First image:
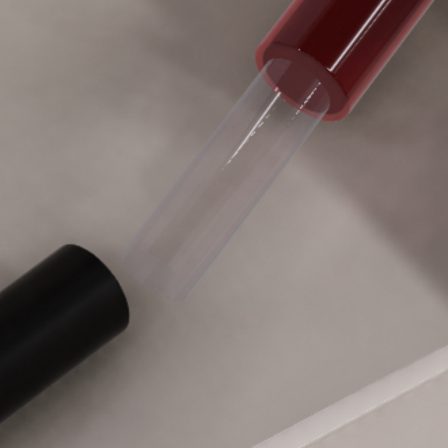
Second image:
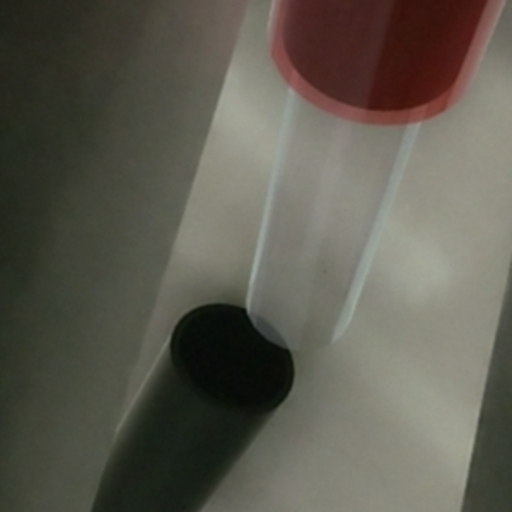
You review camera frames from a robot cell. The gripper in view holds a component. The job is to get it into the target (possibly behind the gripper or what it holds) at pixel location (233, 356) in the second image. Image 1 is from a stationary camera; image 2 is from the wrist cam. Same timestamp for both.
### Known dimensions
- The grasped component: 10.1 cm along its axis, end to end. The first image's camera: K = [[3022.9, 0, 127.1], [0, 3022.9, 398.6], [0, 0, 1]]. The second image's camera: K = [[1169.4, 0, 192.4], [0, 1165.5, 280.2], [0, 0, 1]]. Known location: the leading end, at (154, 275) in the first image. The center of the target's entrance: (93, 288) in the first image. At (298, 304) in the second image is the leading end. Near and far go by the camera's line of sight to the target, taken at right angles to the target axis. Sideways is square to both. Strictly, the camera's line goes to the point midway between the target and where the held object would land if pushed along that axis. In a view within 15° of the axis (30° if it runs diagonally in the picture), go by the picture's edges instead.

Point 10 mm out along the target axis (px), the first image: (148, 247)
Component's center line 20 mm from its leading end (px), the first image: (240, 162)
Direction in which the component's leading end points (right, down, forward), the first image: [-0.56, 0.75, -0.35]
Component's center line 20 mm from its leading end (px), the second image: (334, 178)
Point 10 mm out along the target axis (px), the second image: (270, 300)
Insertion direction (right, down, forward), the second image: [-0.32, 0.58, 0.75]
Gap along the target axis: 9 mm
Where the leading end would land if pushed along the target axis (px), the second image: (264, 354)
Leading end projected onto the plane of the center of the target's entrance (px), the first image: (105, 311)
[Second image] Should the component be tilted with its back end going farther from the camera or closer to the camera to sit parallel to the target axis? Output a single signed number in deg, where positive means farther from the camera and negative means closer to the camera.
12
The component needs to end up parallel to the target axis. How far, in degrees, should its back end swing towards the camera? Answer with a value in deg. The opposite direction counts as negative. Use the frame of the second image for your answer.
-12
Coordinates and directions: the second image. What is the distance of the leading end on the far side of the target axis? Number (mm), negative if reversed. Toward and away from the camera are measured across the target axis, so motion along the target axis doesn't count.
3
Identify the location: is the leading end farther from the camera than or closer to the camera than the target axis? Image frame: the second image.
Farther
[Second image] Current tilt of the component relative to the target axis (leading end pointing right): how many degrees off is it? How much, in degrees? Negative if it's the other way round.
10
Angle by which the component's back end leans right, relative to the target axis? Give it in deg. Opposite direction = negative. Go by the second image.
-10
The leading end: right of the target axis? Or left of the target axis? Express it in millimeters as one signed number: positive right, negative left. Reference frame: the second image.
2
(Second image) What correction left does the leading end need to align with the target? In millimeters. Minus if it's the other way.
2
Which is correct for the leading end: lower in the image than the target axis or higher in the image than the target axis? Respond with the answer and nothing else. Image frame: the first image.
Lower
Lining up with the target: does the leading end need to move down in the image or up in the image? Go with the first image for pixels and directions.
Up
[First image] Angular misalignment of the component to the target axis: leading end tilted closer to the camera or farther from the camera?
Farther
